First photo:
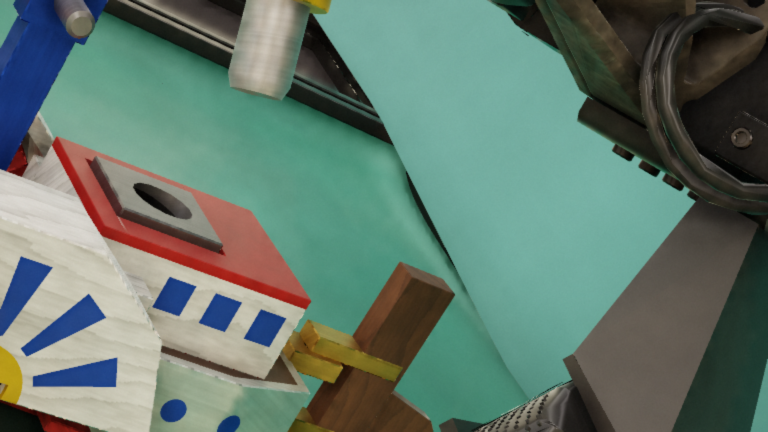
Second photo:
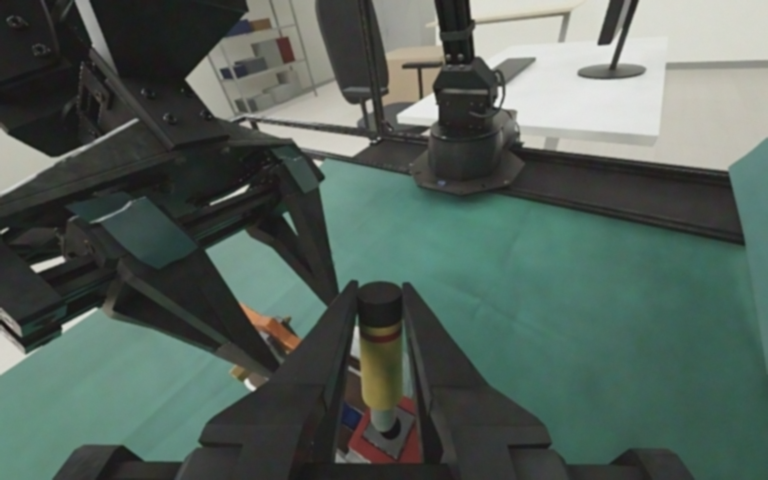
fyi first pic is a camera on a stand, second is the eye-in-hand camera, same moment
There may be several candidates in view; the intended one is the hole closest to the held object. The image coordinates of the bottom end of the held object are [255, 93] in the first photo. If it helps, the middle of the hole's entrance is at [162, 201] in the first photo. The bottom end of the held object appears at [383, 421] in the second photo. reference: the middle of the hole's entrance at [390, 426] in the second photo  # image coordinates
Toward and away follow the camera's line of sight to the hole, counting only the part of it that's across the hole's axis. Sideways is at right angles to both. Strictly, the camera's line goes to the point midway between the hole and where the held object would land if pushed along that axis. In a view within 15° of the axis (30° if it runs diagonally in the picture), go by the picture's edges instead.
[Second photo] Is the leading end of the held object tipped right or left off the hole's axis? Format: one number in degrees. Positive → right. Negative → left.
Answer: -15
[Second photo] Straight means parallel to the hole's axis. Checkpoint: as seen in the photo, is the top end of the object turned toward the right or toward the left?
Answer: right
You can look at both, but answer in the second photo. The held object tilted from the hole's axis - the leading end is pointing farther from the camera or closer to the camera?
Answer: closer
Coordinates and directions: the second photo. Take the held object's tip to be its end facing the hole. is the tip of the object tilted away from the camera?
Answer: no
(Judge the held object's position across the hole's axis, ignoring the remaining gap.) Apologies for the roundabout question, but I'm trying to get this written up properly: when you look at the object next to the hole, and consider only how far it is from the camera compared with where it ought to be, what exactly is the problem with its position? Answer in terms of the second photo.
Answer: It's too close to the camera
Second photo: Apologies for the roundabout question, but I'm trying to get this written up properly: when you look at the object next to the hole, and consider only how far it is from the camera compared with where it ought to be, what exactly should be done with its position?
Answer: Move it farther from the camera
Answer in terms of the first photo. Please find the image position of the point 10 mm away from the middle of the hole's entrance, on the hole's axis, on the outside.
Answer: [184, 163]
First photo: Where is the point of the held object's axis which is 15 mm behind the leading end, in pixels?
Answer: [272, 27]
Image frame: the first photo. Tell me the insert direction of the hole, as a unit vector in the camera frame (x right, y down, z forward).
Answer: [-0.50, 0.83, 0.25]
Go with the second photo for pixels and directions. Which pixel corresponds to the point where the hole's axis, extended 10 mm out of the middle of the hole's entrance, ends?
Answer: [388, 421]
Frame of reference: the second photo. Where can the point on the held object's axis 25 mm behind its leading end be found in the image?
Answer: [382, 387]
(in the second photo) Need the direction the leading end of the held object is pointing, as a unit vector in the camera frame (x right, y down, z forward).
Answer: [0.02, 0.95, 0.31]
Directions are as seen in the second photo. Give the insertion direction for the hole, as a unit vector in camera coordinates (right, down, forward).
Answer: [0.14, 0.75, 0.64]
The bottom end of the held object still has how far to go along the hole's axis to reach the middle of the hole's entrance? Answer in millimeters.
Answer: 32.8 mm
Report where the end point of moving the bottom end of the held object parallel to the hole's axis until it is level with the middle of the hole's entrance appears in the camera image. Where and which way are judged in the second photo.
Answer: [390, 439]
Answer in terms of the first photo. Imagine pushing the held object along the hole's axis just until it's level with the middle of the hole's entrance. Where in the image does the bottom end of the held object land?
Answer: [184, 218]
